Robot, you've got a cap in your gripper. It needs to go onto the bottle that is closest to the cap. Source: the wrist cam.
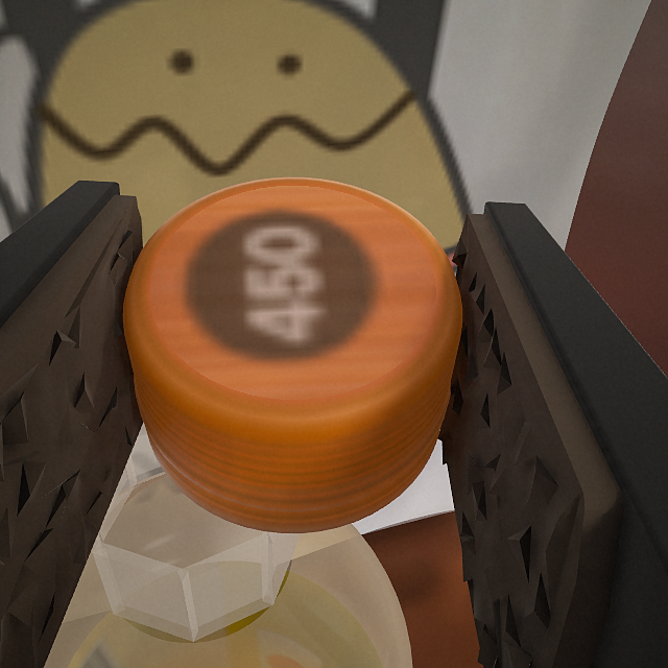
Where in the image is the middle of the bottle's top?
[186, 472]
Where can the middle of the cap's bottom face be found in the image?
[294, 397]
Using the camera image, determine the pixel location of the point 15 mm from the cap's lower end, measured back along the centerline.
[294, 308]
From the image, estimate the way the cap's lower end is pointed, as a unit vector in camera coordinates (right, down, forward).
[-0.04, 0.62, 0.79]
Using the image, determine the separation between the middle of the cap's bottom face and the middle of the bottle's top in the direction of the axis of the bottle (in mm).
10.4 mm
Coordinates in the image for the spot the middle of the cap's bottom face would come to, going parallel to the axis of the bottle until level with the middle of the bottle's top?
[293, 453]
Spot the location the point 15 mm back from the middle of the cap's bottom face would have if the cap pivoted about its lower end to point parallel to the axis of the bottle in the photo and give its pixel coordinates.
[297, 297]
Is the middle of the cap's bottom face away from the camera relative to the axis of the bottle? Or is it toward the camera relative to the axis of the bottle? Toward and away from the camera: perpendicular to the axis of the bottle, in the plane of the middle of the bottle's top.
away
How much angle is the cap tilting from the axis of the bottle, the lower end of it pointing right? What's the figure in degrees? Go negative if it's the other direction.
1
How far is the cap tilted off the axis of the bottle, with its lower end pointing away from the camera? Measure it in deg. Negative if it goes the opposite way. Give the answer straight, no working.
5
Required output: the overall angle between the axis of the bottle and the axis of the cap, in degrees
6 degrees
